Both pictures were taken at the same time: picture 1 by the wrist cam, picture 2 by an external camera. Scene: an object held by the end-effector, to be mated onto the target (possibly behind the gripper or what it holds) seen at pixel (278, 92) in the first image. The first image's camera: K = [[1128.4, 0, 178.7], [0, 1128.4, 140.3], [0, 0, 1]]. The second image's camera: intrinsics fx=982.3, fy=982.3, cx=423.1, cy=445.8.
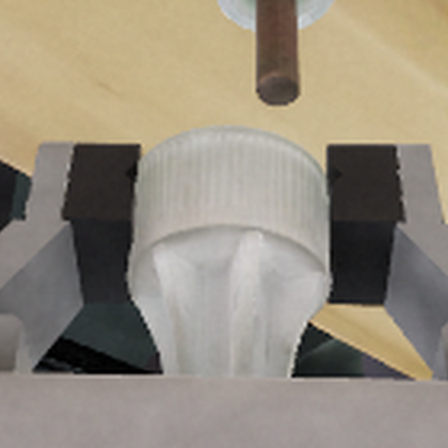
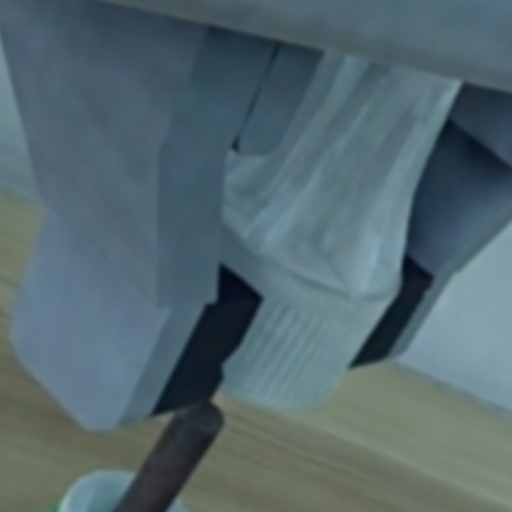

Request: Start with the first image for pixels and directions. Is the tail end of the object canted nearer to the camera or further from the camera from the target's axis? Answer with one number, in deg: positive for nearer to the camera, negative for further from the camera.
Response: 1
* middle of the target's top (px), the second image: (204, 411)
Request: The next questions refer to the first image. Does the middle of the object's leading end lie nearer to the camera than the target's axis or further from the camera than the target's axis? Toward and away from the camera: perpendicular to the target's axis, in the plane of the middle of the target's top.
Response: further
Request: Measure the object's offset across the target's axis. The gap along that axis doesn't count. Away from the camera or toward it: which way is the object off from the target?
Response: away
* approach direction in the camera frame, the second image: [-0.55, 0.67, 0.49]
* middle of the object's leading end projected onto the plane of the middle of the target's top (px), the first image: (230, 99)
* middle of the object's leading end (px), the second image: (235, 330)
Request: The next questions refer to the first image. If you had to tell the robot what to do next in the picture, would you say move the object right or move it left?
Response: I'd say move it right.
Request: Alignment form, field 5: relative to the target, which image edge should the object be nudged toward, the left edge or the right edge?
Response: Right edge
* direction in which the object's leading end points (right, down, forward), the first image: [0.04, -0.75, 0.67]
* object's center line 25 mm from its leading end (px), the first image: (227, 337)
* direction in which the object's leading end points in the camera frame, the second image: [-0.55, 0.68, 0.49]
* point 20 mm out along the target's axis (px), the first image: (281, 193)
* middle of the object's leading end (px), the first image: (229, 189)
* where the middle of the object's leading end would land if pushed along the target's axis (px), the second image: (173, 429)
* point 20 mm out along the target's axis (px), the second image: (272, 306)
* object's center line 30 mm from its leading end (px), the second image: (358, 130)
